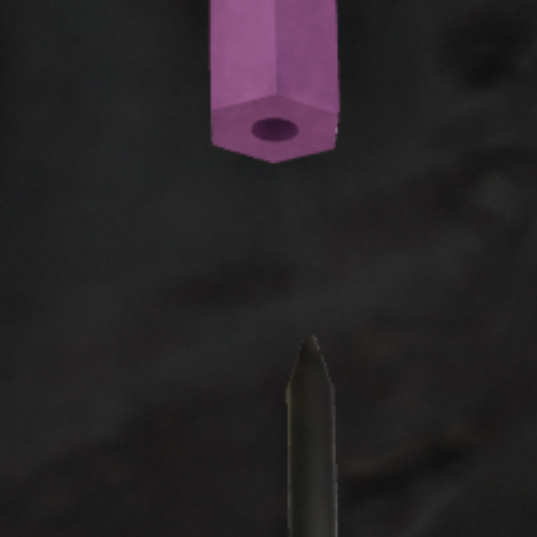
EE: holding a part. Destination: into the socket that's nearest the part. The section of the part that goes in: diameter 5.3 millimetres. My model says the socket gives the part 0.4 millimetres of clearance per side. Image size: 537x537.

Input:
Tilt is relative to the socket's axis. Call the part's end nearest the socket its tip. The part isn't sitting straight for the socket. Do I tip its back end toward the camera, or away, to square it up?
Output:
Away
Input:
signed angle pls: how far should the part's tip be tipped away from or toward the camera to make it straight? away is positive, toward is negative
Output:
-11°
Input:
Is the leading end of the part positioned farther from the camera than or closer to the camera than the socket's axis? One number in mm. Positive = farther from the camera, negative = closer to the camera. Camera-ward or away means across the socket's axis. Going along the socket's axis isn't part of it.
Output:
-10
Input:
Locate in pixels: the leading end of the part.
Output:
(309, 337)
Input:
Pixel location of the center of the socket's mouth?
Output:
(274, 130)
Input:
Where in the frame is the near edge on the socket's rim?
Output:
(274, 118)
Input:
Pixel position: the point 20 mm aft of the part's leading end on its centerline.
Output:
(312, 490)
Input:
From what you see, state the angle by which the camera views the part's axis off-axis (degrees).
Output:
59 degrees
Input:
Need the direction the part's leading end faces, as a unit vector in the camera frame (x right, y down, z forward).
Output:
[-0.07, -0.91, 0.42]
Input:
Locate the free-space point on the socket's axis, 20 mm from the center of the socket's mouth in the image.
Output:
(277, 273)
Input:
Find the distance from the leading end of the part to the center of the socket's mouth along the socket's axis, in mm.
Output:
32 mm
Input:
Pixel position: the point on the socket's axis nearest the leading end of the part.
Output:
(278, 366)
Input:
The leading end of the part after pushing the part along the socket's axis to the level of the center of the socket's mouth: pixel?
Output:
(303, 90)
